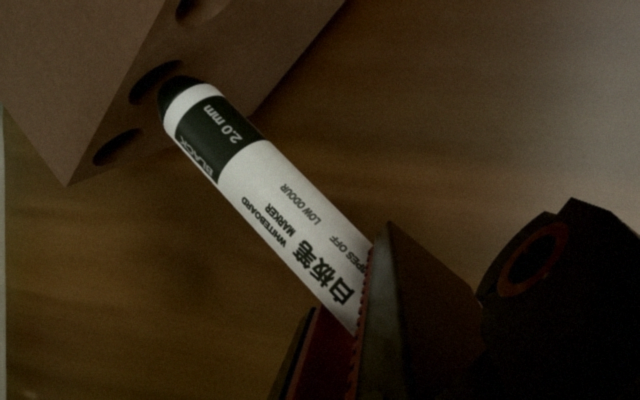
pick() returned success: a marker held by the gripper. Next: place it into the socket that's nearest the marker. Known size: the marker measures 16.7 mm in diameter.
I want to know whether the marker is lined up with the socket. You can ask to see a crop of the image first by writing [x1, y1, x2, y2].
[80, 0, 410, 330]
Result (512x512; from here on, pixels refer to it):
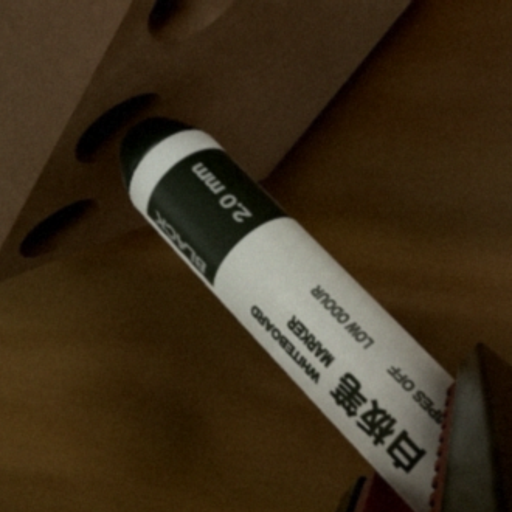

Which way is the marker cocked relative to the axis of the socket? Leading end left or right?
left

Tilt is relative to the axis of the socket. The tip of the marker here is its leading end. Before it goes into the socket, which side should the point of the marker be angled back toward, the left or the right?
It should be angled back toward the right.

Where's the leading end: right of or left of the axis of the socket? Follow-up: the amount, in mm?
right, 2 mm

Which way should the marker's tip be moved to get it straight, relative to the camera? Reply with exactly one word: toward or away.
toward

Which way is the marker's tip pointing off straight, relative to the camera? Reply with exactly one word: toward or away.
away
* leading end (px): x=144, y=141
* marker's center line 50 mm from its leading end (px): x=344, y=350
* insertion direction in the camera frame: [-0.61, -0.79, 0.07]
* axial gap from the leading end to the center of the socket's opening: 4 mm
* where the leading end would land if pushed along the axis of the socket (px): x=130, y=122
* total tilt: 16 degrees
